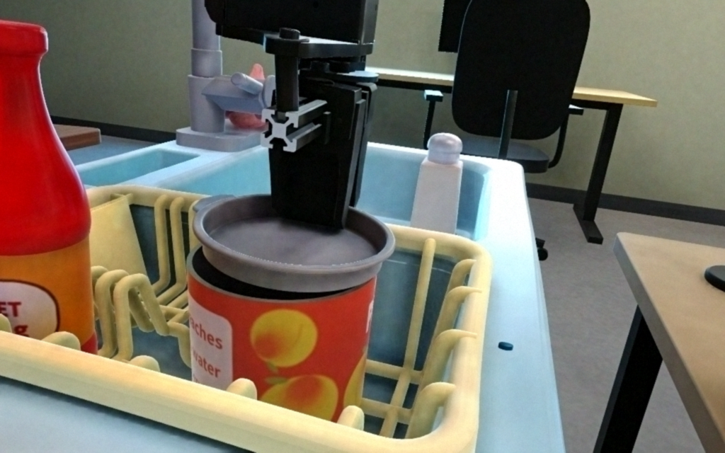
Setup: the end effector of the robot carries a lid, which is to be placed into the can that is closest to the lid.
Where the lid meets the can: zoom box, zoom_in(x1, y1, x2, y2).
zoom_in(80, 30, 480, 430)
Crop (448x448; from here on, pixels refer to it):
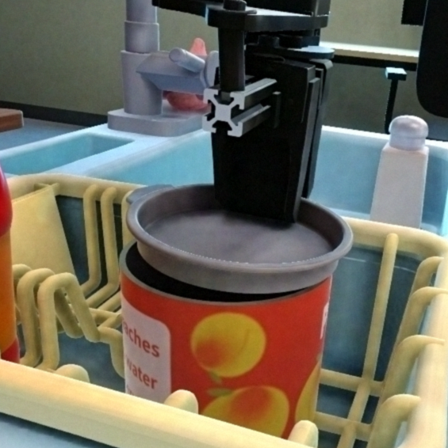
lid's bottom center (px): (240, 245)
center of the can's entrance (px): (229, 255)
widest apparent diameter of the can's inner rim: 202 px
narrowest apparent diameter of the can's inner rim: 81 px
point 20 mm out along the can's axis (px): (231, 192)
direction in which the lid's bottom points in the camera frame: [-0.15, 0.93, 0.34]
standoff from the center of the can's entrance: 4.2 mm
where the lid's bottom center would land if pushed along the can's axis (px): (240, 258)
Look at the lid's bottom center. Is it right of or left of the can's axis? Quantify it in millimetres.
3.2 mm right
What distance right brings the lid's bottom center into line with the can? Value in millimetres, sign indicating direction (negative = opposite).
-3.2
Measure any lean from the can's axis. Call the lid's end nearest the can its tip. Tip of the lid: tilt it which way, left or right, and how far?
3.5° to the right
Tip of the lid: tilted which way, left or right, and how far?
3.5° to the left
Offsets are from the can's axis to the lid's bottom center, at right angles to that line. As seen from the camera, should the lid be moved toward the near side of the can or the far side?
far
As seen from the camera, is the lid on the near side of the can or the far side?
near
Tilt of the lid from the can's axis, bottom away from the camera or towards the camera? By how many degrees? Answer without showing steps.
1.1° away
